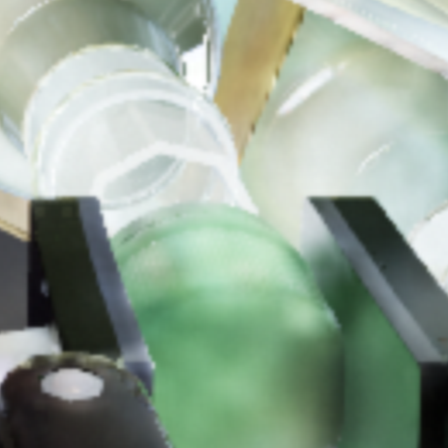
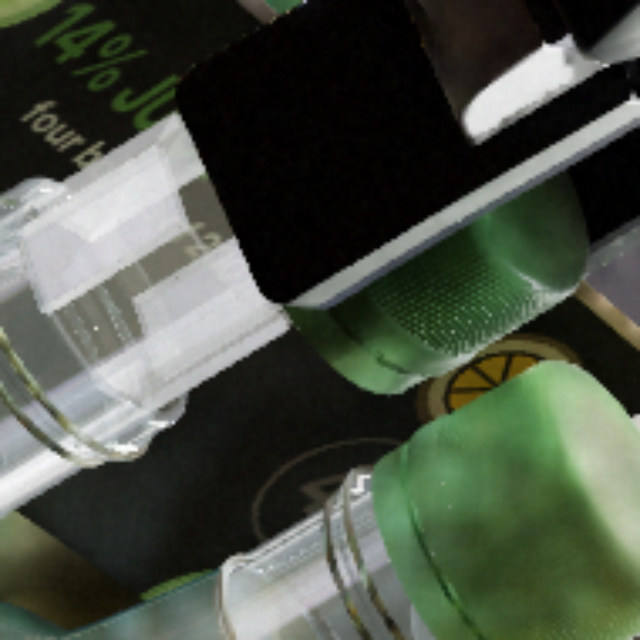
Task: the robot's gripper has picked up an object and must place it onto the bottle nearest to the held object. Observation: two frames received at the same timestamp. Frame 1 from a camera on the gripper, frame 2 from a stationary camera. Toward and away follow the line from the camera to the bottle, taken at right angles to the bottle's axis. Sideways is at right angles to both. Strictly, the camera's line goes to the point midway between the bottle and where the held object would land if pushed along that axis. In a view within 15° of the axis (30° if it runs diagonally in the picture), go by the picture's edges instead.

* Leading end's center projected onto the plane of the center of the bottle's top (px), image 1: x=183, y=283
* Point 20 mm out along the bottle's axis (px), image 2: x=424, y=102
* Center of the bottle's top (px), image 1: x=167, y=227
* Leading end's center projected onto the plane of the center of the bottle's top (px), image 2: x=274, y=294
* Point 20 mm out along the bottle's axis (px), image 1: x=214, y=308
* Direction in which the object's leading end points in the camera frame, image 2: [-0.79, 0.46, 0.40]
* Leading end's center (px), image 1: x=195, y=304

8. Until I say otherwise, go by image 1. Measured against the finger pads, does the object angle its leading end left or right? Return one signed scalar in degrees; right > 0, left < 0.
0
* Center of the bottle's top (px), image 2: x=231, y=220

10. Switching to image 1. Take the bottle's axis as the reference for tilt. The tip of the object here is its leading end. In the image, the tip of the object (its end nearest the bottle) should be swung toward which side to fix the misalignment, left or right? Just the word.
left

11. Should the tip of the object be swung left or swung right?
It should be swung left.

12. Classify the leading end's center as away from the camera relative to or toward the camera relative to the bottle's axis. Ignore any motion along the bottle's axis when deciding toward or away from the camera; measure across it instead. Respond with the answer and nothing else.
Away
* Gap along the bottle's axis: 5.3 mm
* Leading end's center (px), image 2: x=326, y=263
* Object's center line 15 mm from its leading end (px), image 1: x=222, y=376
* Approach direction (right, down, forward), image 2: [-0.81, 0.49, 0.33]
